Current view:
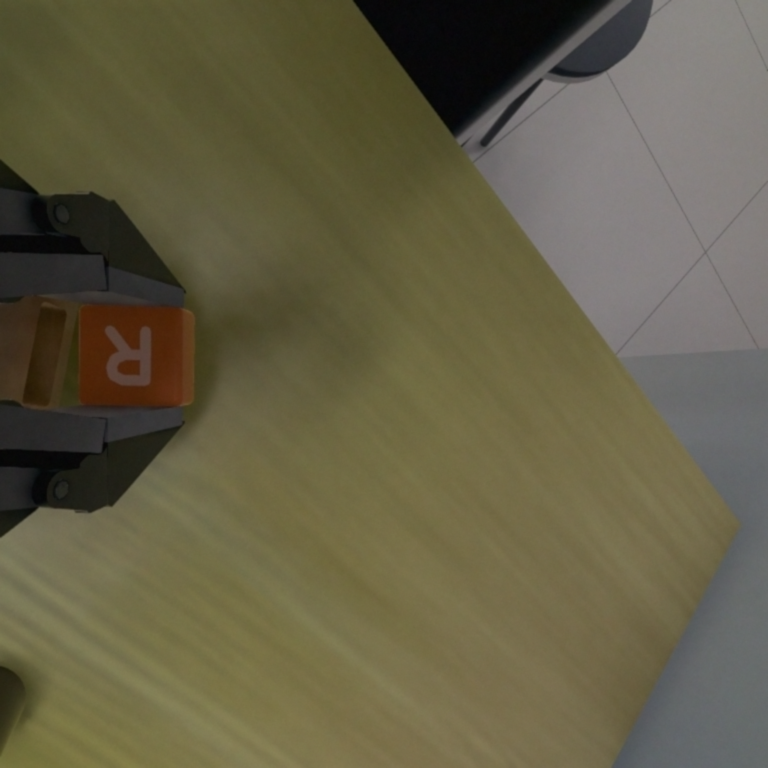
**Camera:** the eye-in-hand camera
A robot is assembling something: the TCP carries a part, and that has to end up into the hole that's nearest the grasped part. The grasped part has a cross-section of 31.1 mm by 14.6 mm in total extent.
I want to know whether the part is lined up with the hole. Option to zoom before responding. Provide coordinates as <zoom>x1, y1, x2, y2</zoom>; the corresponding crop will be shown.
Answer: <zoom>0, 180, 250, 430</zoom>
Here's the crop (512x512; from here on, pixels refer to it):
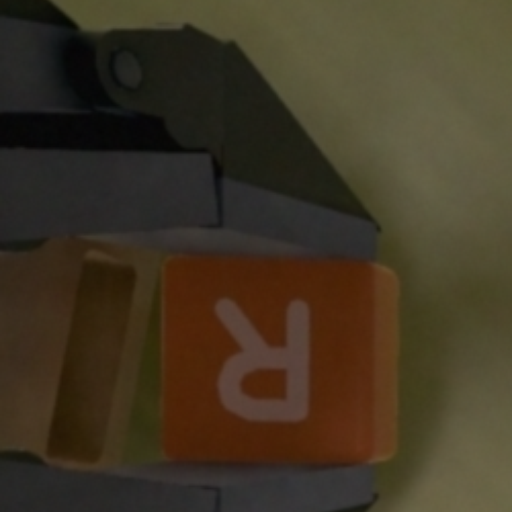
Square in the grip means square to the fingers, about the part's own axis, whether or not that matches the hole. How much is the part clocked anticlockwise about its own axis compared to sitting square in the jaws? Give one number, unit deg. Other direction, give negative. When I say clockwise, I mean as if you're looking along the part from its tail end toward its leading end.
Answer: -1.4
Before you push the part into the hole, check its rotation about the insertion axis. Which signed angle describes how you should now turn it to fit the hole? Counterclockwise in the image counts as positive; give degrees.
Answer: -4.2°
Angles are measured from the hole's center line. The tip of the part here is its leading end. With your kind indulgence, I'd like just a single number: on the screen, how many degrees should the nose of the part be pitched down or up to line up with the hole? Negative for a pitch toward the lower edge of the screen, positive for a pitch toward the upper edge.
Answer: +8.0°
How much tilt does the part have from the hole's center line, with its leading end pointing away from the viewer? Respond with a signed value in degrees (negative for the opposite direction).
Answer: 4.0
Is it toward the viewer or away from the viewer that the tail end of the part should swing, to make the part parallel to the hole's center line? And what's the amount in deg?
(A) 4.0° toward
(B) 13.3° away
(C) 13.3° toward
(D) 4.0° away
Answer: D
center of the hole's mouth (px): (93, 360)
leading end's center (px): (181, 360)
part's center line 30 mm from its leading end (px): (379, 363)
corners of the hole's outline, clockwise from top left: (85, 246), (138, 267), (100, 464), (42, 463)
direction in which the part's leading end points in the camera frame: [-1.00, -0.01, -0.06]
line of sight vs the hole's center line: 62.9°
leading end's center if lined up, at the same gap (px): (180, 373)
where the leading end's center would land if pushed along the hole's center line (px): (94, 346)
